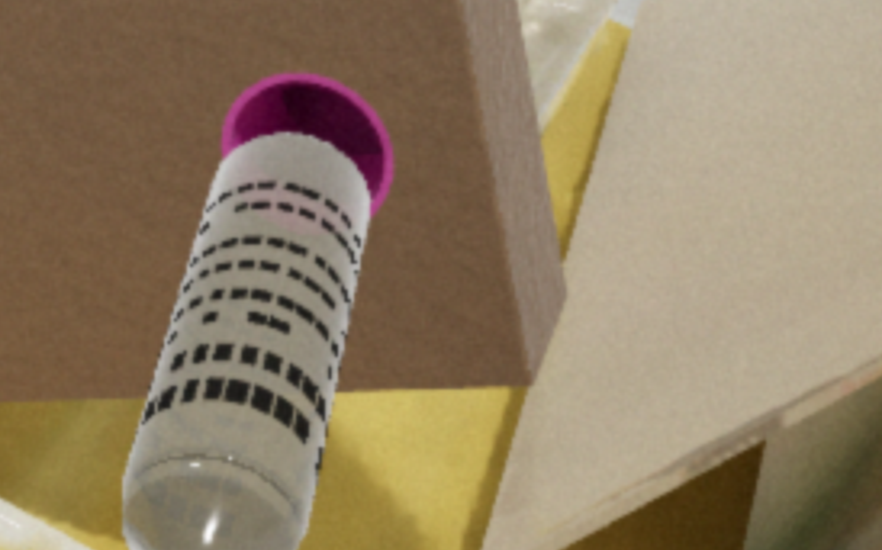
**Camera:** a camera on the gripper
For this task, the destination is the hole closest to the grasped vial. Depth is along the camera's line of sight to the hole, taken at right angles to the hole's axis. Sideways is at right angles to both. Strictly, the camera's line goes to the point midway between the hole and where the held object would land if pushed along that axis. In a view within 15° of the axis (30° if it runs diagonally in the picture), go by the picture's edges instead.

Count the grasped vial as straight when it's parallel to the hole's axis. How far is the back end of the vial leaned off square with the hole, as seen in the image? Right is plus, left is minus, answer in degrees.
11.7°
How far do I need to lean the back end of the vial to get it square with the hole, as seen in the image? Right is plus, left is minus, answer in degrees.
-11.7°
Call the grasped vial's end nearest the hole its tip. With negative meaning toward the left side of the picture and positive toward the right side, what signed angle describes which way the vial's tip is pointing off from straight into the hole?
-11.7°
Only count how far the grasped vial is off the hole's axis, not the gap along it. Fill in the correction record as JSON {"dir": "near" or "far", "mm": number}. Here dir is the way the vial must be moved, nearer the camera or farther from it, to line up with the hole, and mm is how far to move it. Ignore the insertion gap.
{"dir": "far", "mm": 2.7}
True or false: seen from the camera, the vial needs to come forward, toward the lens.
False
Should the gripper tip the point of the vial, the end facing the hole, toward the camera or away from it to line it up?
Away from it
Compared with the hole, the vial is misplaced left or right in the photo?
Right
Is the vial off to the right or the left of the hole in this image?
The right
